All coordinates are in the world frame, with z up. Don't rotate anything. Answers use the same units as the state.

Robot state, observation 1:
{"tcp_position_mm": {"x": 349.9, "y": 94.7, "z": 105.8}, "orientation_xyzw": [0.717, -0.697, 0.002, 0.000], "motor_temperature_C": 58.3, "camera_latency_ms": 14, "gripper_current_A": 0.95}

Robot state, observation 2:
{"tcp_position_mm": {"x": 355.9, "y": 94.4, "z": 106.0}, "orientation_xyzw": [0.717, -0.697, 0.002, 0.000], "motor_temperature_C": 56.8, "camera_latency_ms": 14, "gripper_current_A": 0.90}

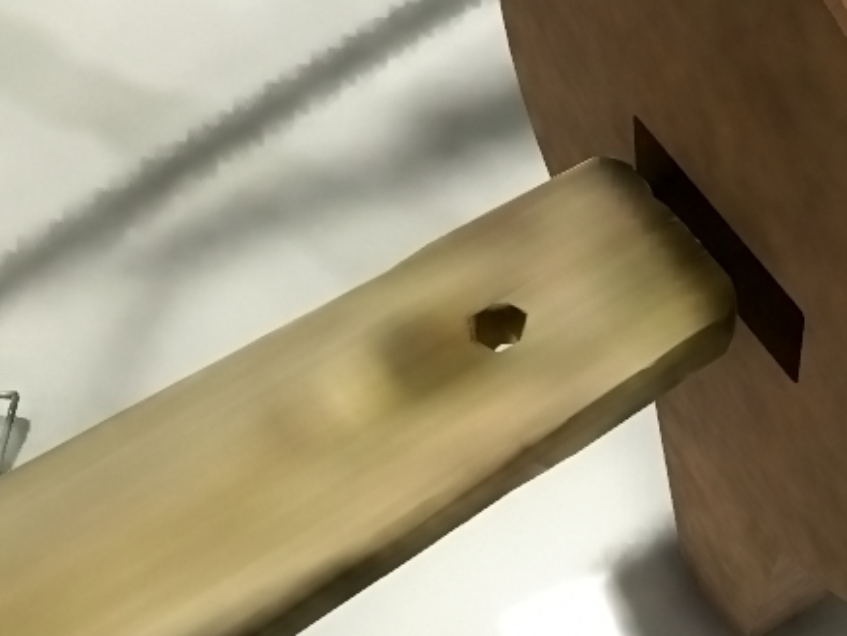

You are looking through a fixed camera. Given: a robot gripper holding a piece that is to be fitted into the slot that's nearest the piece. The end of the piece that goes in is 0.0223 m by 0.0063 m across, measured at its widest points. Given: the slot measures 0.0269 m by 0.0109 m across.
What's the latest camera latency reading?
14 ms
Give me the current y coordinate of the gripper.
94.4 mm
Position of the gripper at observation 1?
{"x": 349.9, "y": 94.7, "z": 105.8}
